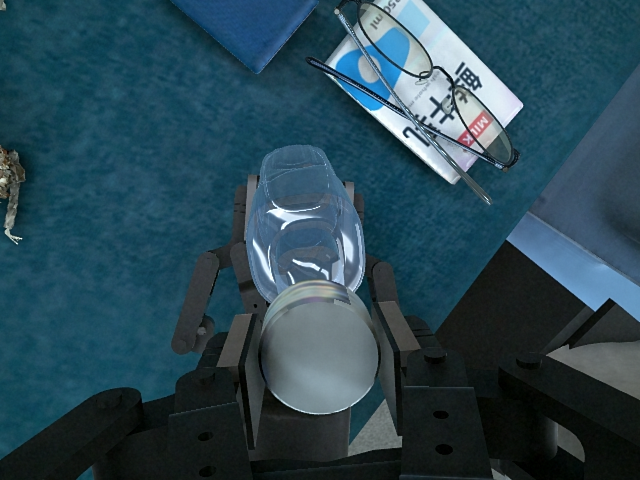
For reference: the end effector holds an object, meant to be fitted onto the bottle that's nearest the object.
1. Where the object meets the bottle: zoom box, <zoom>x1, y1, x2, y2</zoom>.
<zoom>210, 210, 410, 410</zoom>
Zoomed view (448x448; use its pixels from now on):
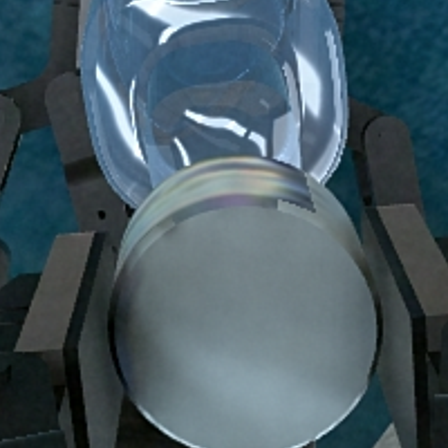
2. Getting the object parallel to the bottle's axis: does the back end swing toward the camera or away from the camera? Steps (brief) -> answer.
If it were straight, the object would be seen about 29° from end-on
It's seen about 23° from end-on
Its back end leans 29 - 23 = 6° toward the camera, so its leading end points away from the camera
=> away
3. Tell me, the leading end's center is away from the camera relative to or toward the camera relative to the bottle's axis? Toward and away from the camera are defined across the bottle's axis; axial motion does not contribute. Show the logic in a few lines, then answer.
Leading end at (241, 275), bottle at (224, 156)
Gap along the axis ≈ 36.5 mm
Pushed straight on, it lands at (227, 166)
Its miss has a component of 9.7 px away from the camera
Scale that way ≈ 5.55 px/mm
Offset = 9.7 / 5.55 = 1.7 mm
=> away
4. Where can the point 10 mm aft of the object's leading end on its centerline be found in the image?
(244, 306)
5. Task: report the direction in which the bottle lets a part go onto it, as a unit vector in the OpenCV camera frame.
[-0.07, -0.33, 0.94]
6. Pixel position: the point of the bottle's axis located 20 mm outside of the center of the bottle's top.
(230, 210)
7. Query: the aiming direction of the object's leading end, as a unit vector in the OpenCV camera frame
[-0.04, -0.22, 0.97]
